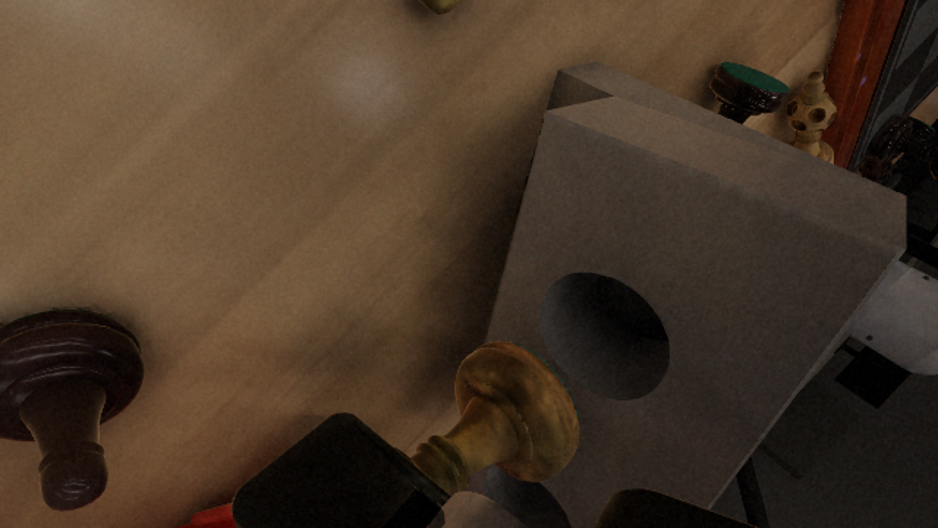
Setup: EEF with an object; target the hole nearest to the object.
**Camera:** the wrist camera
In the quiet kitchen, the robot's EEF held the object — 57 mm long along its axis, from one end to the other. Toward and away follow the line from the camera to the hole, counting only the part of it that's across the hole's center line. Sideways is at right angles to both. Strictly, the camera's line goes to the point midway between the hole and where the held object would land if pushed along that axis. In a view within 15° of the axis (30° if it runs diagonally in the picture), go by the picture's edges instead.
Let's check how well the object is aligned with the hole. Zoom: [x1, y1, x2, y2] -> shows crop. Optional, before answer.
[420, 128, 820, 528]
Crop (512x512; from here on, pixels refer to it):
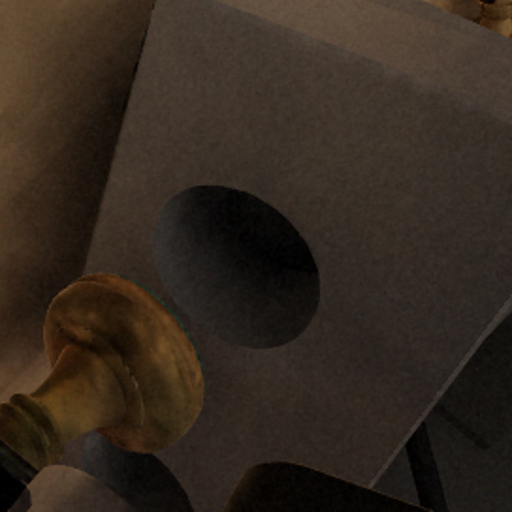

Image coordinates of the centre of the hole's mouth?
(228, 268)

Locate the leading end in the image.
(136, 348)

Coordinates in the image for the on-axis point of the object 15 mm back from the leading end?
(80, 391)

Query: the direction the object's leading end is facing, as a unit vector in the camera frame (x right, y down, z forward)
[0.70, -0.32, 0.64]

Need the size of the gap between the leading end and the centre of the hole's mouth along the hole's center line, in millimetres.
20.5

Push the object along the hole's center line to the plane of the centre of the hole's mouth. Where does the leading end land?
(189, 296)

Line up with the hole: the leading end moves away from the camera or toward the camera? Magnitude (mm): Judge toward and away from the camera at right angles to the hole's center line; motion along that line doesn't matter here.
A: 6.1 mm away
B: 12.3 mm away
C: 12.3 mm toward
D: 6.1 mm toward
C

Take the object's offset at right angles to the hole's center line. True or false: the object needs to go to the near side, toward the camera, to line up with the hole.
True

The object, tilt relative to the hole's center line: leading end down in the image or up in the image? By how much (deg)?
5° down

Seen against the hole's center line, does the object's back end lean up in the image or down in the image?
Up

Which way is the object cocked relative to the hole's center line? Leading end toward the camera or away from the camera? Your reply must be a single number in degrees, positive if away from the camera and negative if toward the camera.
-5

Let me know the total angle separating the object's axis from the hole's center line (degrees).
7
